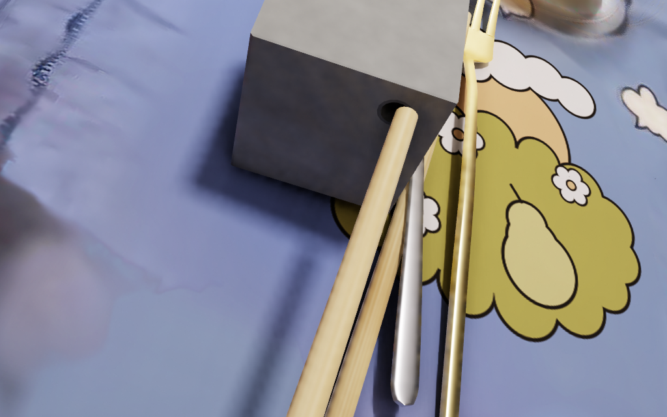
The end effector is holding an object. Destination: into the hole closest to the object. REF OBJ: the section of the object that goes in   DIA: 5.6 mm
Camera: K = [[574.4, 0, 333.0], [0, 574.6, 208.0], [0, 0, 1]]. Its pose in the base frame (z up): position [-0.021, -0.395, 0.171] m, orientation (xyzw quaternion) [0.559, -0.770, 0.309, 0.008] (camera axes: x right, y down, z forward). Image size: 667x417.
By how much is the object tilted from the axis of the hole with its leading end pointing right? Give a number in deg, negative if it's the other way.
6
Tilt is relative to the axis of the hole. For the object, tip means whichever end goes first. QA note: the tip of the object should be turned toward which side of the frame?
Left
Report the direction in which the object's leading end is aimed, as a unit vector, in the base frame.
[0.75, -0.67, 0.04]
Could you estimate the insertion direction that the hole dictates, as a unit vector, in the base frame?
[0.81, -0.59, 0.00]
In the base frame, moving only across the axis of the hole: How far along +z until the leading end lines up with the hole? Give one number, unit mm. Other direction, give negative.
-5.2
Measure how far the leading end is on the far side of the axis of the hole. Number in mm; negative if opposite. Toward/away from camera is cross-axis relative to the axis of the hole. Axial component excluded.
-4.6
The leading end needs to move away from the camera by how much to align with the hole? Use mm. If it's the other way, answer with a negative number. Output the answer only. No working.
4.6
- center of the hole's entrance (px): (395, 113)
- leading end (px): (407, 112)
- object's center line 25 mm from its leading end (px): (378, 197)
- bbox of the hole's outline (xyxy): [380, 102, 410, 123]
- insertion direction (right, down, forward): [0.20, -0.81, 0.55]
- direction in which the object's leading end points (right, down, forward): [0.31, -0.79, 0.53]
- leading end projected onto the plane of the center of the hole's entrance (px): (409, 101)
